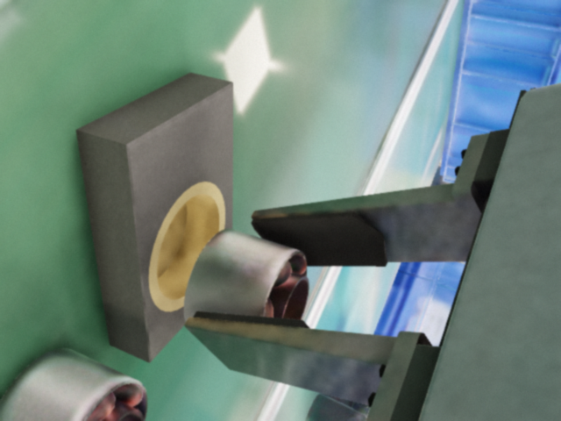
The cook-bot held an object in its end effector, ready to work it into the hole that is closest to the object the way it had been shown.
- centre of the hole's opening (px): [190, 247]
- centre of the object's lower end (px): [214, 280]
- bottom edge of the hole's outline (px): [170, 299]
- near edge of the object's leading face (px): [190, 273]
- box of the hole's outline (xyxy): [157, 193, 219, 299]
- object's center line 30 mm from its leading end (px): [279, 303]
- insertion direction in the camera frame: [-0.90, -0.28, 0.35]
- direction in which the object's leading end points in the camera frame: [-0.90, -0.26, 0.35]
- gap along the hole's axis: 14.4 mm
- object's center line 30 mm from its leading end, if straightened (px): [279, 304]
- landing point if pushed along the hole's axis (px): [184, 269]
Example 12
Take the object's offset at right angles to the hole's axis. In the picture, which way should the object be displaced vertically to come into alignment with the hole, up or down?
Up
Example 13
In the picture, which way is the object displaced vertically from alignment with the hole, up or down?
Down
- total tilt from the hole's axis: 0.7°
